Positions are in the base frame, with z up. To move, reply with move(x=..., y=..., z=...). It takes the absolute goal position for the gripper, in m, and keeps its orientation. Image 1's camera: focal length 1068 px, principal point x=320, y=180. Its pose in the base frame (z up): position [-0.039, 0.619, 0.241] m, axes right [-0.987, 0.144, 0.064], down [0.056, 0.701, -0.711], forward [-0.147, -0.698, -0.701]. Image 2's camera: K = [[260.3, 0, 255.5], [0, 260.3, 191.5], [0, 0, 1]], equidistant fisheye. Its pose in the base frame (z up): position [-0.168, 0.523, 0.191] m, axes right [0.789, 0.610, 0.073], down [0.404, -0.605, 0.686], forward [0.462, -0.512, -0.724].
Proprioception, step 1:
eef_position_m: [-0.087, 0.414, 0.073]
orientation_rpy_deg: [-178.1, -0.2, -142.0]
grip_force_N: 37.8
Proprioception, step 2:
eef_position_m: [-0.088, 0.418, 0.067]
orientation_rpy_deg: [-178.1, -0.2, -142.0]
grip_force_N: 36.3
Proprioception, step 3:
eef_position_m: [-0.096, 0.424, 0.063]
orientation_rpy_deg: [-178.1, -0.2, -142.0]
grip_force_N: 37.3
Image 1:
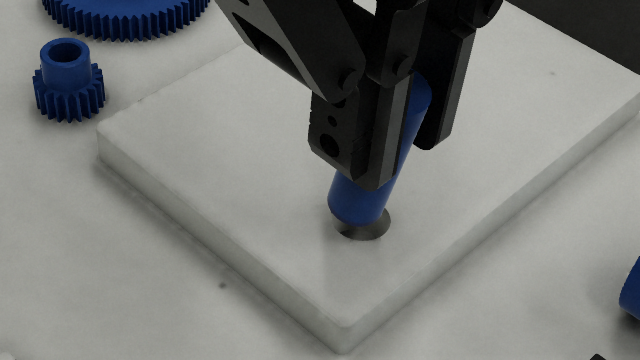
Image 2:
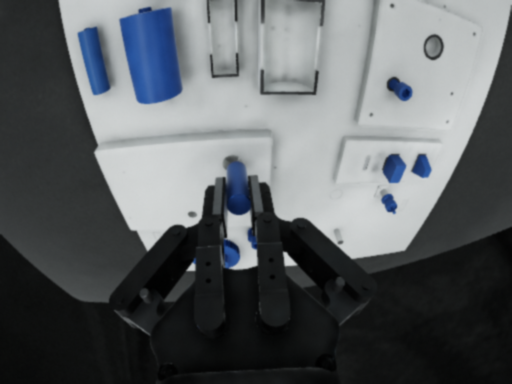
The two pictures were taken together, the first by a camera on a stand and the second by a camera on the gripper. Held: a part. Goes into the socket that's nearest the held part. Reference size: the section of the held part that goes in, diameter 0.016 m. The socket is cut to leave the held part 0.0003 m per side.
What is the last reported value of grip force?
37.3 N
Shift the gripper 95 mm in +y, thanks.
move(x=-0.096, y=0.519, z=0.063)
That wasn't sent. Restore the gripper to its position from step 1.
move(x=-0.087, y=0.414, z=0.073)
